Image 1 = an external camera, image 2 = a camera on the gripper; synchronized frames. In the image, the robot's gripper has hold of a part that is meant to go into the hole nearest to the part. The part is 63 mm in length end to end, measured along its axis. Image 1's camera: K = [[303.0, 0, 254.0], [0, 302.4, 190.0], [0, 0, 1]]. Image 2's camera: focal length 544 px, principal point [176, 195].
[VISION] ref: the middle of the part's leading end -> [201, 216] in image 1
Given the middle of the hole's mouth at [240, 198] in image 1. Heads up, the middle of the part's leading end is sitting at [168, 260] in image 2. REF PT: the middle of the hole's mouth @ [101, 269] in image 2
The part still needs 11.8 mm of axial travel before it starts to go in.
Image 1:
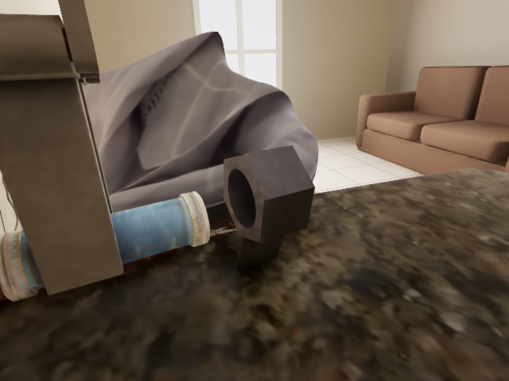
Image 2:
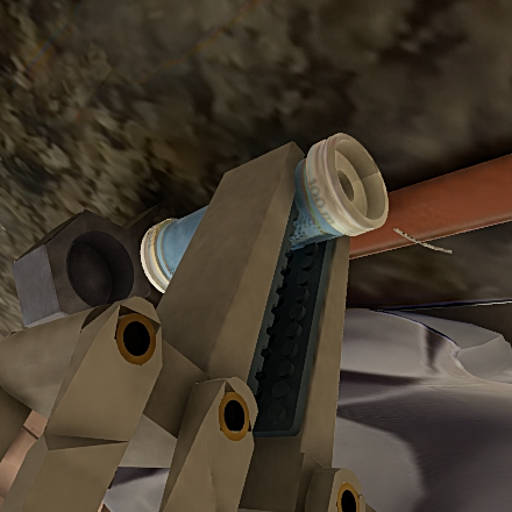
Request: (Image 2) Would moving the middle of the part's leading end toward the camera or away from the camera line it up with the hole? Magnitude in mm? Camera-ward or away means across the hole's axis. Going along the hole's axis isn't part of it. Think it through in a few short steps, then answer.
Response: Image 2: leading end at [168, 260], hole at [101, 269]
Image 1: leading end at [201, 216], hole at [240, 198]
Let g be the gap along the axis, d the offset away from image 2's camera, and s the offset downward in image 2
s ≈ 5.3 mm
In image 2 it looks 17.7 mm out along the axis: 0.59 g + 0.81 d - 0.02 s = 17.7
In image 1 it looks 16.4 mm out along the axis: 0.92 g + 0.33 d + 0.22 s = 16.4
Solving: g = 11.7 mm, d = 13.4 mm
Answer: toward, 13.4 mm
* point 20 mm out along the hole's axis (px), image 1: [186, 212]
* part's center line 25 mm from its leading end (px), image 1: [132, 234]
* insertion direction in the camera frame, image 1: [0.87, -0.21, 0.44]
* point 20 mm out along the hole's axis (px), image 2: [144, 248]
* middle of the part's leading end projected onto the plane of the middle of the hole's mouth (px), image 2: [143, 270]
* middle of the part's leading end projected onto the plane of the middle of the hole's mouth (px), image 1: [229, 209]
